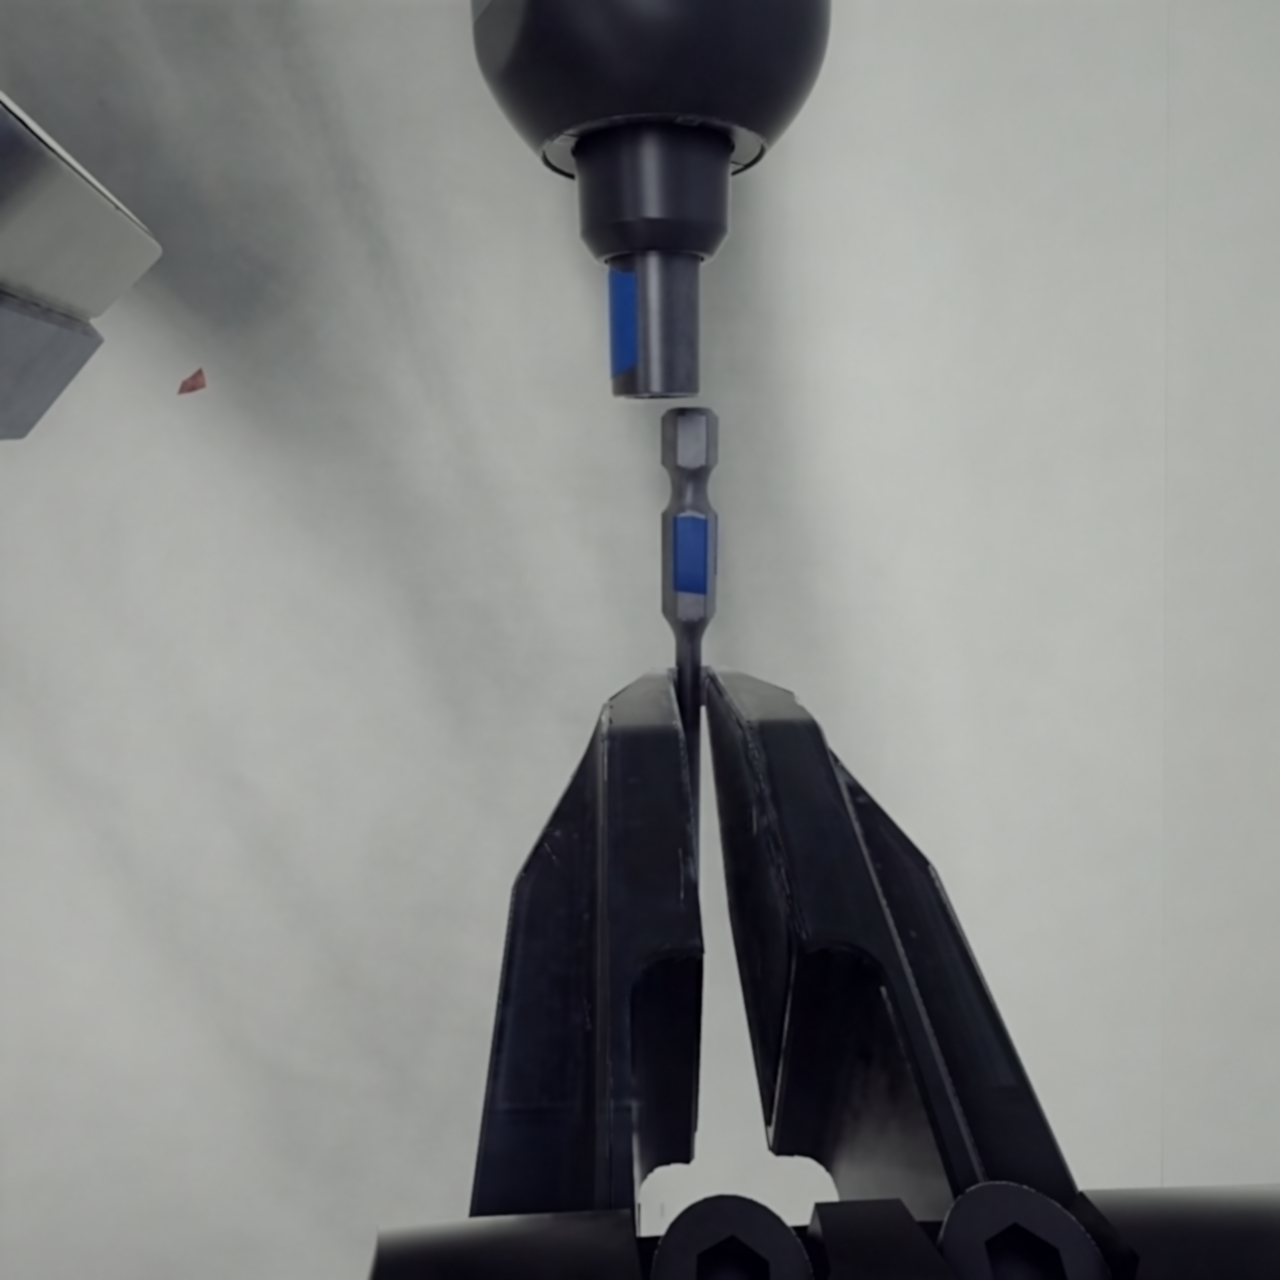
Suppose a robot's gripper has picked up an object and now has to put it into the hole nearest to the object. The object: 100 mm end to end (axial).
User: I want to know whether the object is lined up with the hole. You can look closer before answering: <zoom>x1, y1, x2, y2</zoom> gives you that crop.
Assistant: <zoom>550, 350, 820, 620</zoom>
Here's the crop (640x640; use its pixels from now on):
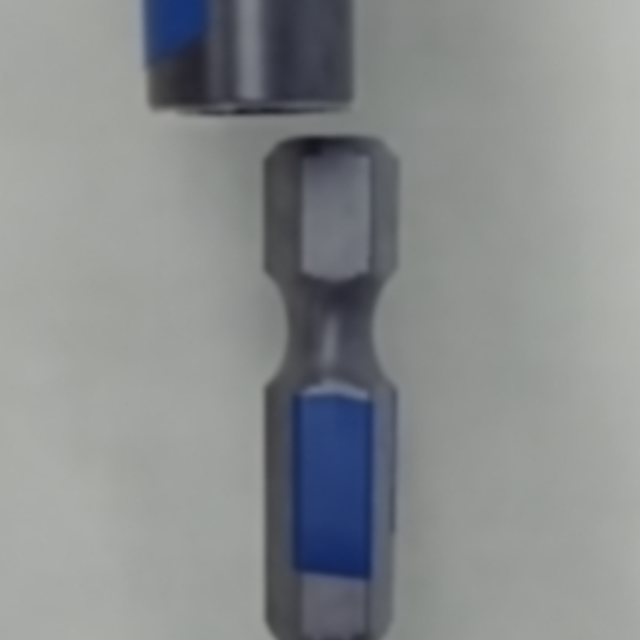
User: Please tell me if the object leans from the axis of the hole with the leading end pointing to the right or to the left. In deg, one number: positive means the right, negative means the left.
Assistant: 0
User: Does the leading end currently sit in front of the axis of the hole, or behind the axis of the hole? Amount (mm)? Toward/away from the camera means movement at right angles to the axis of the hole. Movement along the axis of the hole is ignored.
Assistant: Can't tell exactly from this view: probably between 2.0 mm in front and 12.0 mm behind. A closer look or another angle would help.
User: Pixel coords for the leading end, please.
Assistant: (331, 136)
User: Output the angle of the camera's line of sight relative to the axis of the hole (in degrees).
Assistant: 88°
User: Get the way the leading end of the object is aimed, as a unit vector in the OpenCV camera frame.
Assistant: [-0.01, -0.97, -0.24]
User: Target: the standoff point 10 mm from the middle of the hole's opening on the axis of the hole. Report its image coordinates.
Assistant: (254, 322)
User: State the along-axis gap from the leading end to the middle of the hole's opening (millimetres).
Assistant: 1.1 mm
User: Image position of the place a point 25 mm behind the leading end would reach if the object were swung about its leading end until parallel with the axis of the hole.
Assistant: (332, 611)
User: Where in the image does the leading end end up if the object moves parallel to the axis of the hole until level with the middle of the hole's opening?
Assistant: (331, 113)
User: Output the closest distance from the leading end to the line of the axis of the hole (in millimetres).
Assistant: 7.2 mm
